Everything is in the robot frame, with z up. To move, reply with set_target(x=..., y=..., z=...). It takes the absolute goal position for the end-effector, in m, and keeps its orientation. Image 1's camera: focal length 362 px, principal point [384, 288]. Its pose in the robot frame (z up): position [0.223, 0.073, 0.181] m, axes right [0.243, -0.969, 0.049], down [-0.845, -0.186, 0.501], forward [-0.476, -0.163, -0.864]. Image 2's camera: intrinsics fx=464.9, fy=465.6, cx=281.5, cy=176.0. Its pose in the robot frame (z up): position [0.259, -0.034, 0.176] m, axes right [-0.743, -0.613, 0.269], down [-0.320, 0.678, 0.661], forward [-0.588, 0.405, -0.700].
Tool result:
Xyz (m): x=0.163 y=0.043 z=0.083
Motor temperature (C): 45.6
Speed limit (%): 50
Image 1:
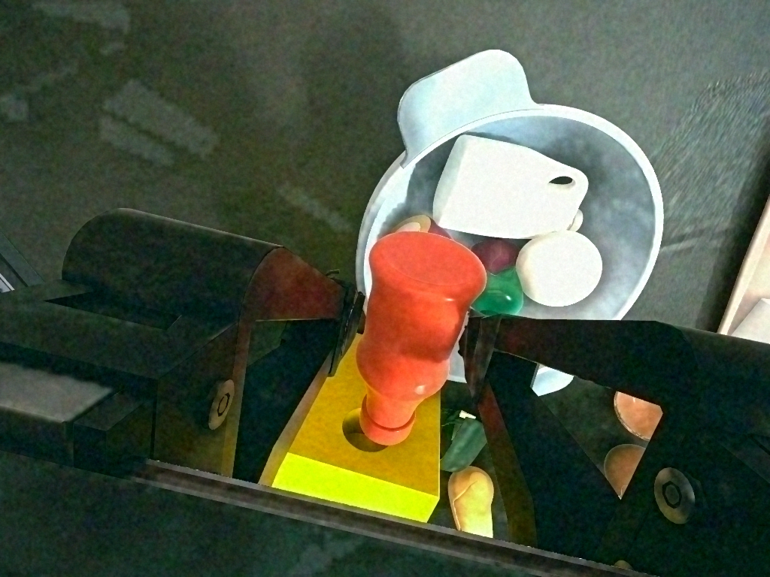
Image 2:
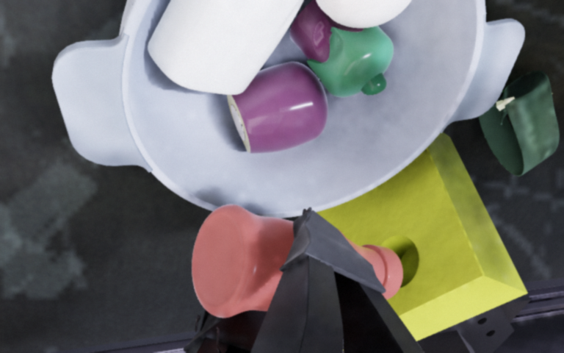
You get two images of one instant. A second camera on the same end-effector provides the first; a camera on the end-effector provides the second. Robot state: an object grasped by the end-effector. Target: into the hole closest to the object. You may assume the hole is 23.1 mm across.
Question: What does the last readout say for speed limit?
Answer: 50%
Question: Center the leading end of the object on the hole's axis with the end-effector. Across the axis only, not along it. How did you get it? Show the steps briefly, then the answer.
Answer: Now at x=0.163 y=0.043 z=0.083
Move by x=0.000 y=0.002 z=-0.013
x: 0.163 + 0.000 = 0.163
y: 0.043 + 0.002 = 0.045
z: 0.083 - 0.013 = 0.070
So: set_target(x=0.163, y=0.045, z=0.070)
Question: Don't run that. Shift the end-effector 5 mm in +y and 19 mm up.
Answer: set_target(x=0.163, y=0.048, z=0.102)
